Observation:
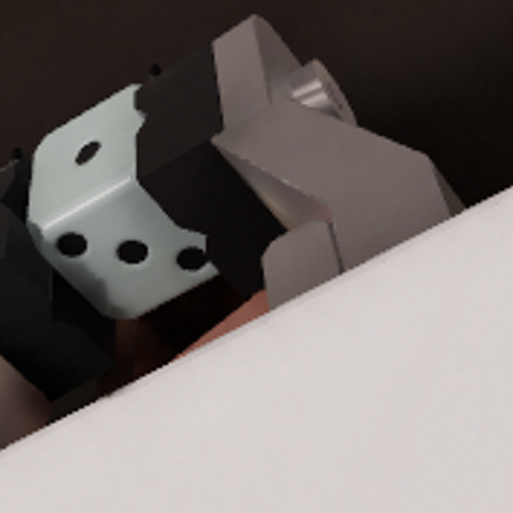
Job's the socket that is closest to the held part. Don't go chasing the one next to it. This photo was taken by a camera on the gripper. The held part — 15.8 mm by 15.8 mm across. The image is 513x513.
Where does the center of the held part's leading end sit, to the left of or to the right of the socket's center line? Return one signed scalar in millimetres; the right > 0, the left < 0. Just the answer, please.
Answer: 2.6
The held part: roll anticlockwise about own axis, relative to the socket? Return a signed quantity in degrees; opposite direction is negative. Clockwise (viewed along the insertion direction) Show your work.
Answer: Across its leading end, its midline runs from (115, 279) to (237, 213)
Matched to the socket, that would run from (116, 287) to (235, 205)
So it's rolled about 9° clockwise
So: -9
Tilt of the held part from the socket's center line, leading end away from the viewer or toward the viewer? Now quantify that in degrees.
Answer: 17° away
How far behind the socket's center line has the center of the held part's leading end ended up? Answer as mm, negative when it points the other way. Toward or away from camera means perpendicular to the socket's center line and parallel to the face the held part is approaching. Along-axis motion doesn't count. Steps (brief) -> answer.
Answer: Leading end at (175, 246), socket at (194, 302)
Gap along the axis ≈ 5.8 mm
Pushed straight in, it lands at (211, 285)
Its miss has a component of 0.0 px away from the viewer
Scale that way ≈ 3.38 px/mm
Offset = 0.0 / 3.38 = 0.0 mm
So: 0.0
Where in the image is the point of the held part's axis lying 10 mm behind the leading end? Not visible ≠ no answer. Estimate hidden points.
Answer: (120, 187)
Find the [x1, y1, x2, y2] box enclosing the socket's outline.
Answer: [131, 223, 258, 391]
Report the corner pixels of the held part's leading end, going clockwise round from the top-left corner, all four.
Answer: (116, 229), (231, 165), (244, 267), (114, 335)
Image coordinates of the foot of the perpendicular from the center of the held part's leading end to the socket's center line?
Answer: (158, 263)
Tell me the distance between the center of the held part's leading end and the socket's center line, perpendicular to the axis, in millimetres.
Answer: 2.6
